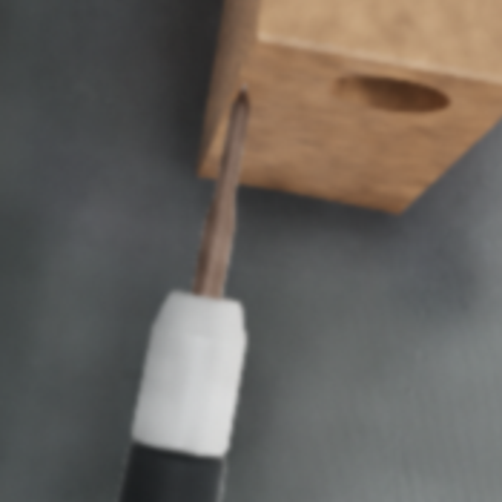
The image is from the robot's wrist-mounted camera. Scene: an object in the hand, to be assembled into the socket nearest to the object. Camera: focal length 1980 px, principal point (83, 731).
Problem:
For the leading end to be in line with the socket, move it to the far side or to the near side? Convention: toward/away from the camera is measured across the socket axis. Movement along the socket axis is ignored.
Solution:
near side

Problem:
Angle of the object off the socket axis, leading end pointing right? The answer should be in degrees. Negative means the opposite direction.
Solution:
+1.2

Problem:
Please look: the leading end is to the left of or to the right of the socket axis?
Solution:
left

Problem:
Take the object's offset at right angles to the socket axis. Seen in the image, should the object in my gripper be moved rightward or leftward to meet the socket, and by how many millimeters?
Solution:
Rightward, 11 mm

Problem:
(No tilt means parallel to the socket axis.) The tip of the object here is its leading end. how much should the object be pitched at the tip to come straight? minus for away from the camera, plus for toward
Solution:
-10.4°

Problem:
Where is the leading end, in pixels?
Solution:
(245, 82)

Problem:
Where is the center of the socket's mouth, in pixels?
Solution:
(388, 94)

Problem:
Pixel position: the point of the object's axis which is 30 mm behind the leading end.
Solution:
(177, 453)

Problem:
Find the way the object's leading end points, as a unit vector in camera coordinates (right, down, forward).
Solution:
[0.17, -0.95, -0.25]

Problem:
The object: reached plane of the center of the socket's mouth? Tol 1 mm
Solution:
yes

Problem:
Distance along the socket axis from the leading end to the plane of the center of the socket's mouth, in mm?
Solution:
0 mm

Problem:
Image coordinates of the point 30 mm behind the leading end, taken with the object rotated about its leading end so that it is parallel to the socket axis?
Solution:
(182, 455)

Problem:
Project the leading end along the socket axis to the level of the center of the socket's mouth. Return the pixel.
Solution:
(245, 80)
